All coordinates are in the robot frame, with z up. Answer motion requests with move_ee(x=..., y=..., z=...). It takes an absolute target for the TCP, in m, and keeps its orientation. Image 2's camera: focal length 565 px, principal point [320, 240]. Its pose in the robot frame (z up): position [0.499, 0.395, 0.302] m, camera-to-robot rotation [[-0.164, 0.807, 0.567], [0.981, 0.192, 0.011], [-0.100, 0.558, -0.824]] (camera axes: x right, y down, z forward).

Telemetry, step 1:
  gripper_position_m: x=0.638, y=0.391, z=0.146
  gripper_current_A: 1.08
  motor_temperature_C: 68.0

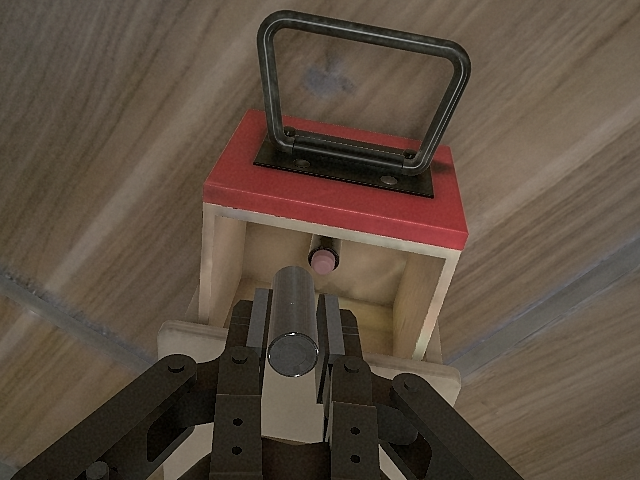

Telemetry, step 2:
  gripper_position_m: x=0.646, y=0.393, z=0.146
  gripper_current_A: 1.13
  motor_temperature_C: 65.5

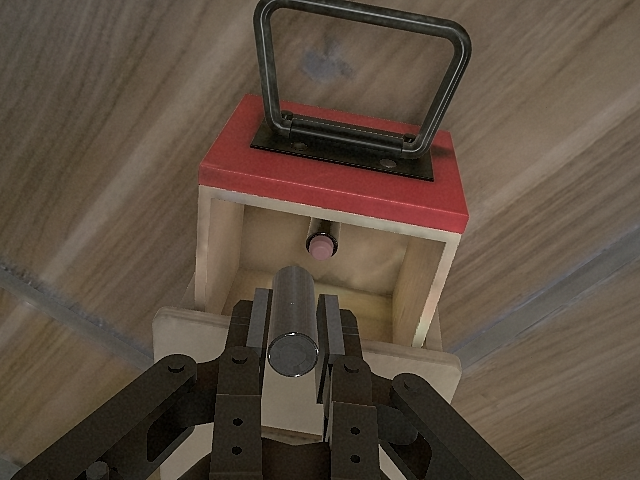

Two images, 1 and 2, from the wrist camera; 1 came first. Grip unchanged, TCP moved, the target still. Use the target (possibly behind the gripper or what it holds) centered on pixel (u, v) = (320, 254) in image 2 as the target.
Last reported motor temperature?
65.5 C
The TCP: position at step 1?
x=0.638, y=0.391, z=0.146
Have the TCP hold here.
move_ee(x=0.646, y=0.393, z=0.146)
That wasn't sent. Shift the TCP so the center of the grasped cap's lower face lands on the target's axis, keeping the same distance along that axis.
move_ee(x=0.647, y=0.403, z=0.146)
